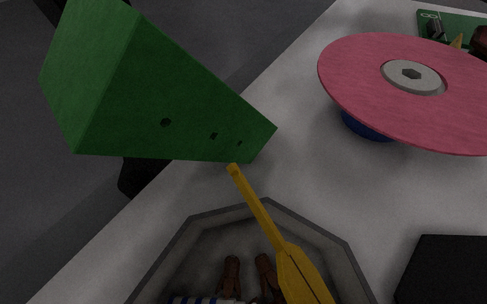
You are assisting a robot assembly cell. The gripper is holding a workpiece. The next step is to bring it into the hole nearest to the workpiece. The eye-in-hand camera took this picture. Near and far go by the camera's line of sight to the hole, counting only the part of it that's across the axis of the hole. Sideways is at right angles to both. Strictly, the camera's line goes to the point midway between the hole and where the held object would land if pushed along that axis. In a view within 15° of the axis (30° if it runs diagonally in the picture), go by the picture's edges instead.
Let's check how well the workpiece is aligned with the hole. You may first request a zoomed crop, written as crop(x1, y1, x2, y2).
crop(170, 90, 310, 230)
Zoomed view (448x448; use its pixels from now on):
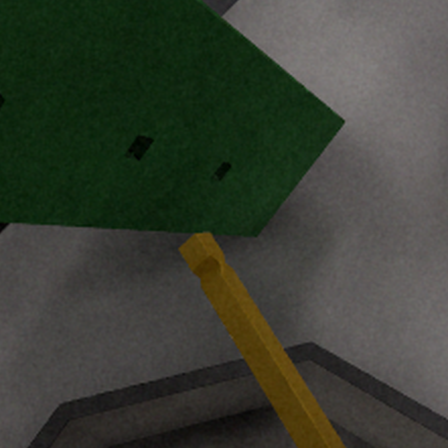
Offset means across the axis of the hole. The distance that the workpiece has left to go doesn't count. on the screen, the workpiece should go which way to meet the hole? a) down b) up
b
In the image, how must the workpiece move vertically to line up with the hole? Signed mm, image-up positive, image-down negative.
+5.5 mm
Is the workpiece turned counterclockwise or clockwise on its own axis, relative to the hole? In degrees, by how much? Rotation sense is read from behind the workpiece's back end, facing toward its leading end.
Can't tell exactly from this view: somewhere between 19° clockwise and 16° counterclockwise. I'd look again from closer, or from another side.
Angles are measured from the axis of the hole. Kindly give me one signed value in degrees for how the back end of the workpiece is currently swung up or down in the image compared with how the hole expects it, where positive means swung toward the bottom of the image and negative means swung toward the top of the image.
+13°
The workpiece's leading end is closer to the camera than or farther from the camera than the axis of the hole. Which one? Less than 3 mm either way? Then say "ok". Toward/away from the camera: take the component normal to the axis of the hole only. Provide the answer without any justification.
closer
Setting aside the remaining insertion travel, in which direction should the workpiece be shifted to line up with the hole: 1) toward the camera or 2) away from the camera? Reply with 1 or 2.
2
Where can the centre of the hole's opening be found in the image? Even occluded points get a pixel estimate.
(139, 147)
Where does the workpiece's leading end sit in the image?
(193, 240)
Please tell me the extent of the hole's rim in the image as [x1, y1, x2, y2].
[123, 134, 154, 160]
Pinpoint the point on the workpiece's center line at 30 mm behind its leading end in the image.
(285, 388)
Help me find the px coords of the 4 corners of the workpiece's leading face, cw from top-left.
(176, 248), (195, 232), (210, 231), (192, 247)
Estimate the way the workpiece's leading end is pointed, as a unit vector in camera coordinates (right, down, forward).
[-0.52, -0.79, 0.32]
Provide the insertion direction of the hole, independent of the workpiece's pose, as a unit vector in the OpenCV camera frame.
[-0.68, -0.62, 0.39]
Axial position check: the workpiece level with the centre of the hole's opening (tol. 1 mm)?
no
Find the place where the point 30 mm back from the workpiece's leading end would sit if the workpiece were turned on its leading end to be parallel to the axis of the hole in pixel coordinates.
(316, 360)
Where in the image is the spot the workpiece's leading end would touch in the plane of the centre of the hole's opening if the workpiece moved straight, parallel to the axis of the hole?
(111, 158)
